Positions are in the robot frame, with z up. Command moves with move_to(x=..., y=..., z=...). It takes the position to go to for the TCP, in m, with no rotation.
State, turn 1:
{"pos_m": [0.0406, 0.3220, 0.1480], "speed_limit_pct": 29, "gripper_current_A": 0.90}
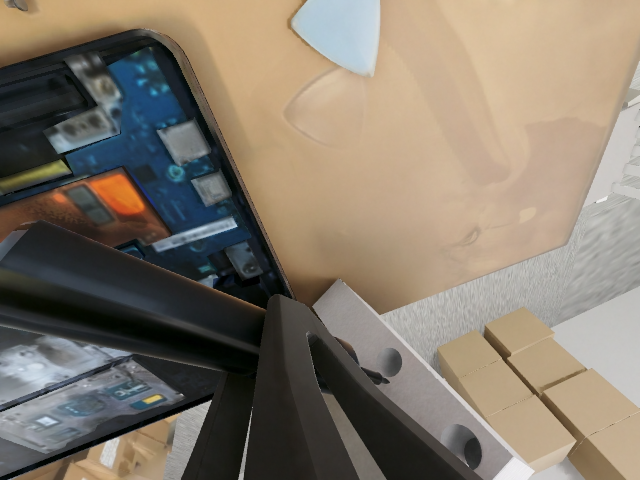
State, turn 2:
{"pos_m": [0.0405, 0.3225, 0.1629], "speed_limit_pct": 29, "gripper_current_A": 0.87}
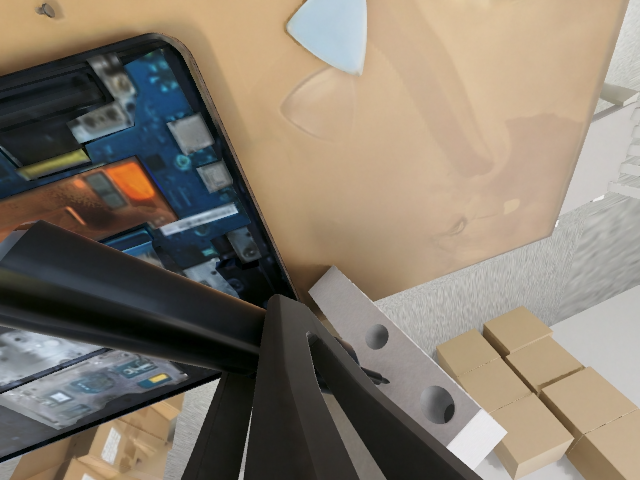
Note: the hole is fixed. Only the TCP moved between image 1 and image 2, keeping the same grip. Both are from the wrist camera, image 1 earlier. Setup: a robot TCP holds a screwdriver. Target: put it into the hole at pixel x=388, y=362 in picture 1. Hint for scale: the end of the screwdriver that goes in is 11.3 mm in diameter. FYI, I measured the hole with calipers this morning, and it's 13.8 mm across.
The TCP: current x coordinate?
0.0405

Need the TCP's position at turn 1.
[0.0406, 0.3220, 0.1480]
